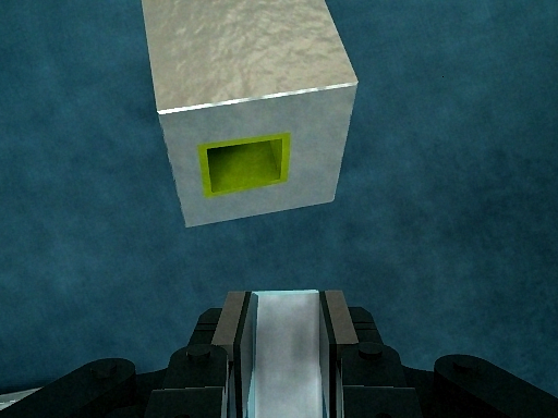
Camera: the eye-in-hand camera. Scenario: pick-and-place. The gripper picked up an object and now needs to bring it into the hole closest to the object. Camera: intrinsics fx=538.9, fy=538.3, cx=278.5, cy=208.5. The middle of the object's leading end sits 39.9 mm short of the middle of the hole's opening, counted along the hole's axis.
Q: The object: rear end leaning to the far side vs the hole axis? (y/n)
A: Yes
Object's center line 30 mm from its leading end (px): (287, 394)
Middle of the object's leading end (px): (283, 289)
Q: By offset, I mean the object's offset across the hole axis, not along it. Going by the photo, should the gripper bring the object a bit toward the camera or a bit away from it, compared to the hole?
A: A bit toward the camera, 10 mm.
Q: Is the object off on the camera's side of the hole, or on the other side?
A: the other side
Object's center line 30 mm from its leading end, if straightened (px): (308, 390)
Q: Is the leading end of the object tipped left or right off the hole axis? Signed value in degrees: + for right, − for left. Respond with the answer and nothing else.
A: 12
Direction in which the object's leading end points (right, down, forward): [-0.04, -0.98, 0.18]
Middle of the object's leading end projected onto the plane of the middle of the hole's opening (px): (256, 181)
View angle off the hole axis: 54°
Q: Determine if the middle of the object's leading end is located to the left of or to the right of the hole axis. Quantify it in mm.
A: Right, 2 mm
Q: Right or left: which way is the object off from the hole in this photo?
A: It's off to the right.
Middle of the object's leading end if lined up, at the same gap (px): (272, 278)
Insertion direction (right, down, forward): [-0.22, -0.83, 0.51]
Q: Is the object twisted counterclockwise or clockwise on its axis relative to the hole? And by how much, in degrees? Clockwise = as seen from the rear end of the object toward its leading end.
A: Clockwise, 10°
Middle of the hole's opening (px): (245, 166)
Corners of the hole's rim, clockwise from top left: (205, 149), (282, 136), (280, 181), (211, 192)
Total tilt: 23°
